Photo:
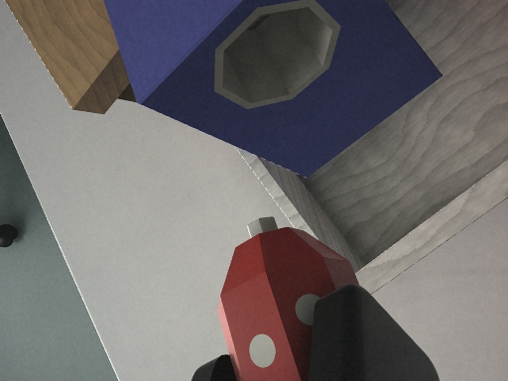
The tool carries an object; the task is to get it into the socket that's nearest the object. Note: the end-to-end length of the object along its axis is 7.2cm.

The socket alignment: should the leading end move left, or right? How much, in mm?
16.2 mm right
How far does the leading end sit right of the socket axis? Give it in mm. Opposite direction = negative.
-16.2
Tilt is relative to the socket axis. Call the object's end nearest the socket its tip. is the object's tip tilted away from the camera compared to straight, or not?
no
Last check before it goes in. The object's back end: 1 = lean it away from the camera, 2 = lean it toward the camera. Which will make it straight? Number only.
2
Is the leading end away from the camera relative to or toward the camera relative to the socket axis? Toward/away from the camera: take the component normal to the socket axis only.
away
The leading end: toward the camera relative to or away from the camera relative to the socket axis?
away
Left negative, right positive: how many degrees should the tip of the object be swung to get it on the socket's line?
-5°
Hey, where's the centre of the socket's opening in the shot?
(276, 59)
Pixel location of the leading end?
(261, 223)
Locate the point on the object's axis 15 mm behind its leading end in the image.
(288, 303)
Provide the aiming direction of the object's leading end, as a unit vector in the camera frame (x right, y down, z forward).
[-0.29, -0.86, 0.43]
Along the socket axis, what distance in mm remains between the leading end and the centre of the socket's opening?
30.4 mm
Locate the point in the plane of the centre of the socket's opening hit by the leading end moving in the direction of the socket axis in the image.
(209, 101)
